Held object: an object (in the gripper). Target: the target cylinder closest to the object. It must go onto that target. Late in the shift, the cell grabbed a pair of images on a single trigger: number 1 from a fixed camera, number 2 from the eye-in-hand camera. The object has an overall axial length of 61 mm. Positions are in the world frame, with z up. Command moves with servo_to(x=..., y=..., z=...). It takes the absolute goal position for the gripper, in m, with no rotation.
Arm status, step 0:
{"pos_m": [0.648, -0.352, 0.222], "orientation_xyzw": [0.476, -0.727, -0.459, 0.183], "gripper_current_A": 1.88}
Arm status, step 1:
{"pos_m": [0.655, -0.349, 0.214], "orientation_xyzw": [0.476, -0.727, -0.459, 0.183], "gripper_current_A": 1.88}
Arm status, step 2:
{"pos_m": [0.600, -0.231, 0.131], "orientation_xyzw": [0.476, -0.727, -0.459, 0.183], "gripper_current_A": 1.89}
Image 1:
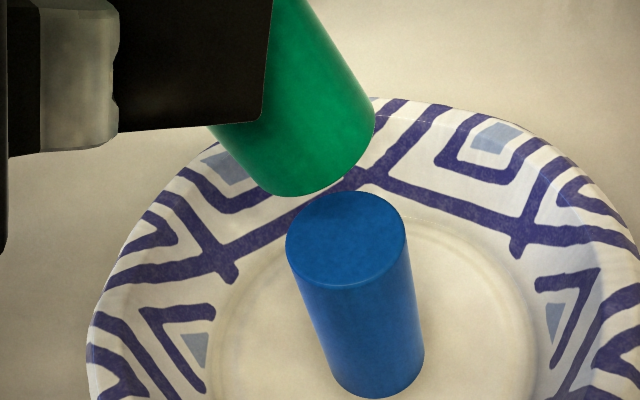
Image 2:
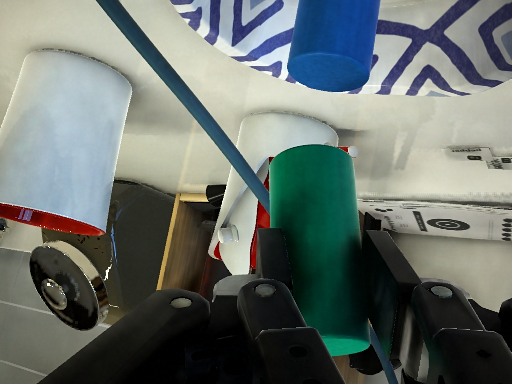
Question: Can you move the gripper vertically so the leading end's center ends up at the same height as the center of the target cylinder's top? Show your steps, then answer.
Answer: Now at [0.600, -0.231, 0.131]
Move by [0.000, 0.000, -0.034]
x: 0.600 + 0.000 = 0.600
y: -0.231 + 0.000 = -0.231
z: 0.131 - 0.034 = 0.097
=> servo_to(x=0.600, y=-0.231, z=0.097)

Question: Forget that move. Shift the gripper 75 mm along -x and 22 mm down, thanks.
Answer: servo_to(x=0.525, y=-0.231, z=0.109)

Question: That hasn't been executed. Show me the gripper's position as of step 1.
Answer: [0.655, -0.349, 0.214]

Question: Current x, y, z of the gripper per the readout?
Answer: [0.600, -0.231, 0.131]

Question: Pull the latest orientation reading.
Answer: [0.476, -0.727, -0.459, 0.183]
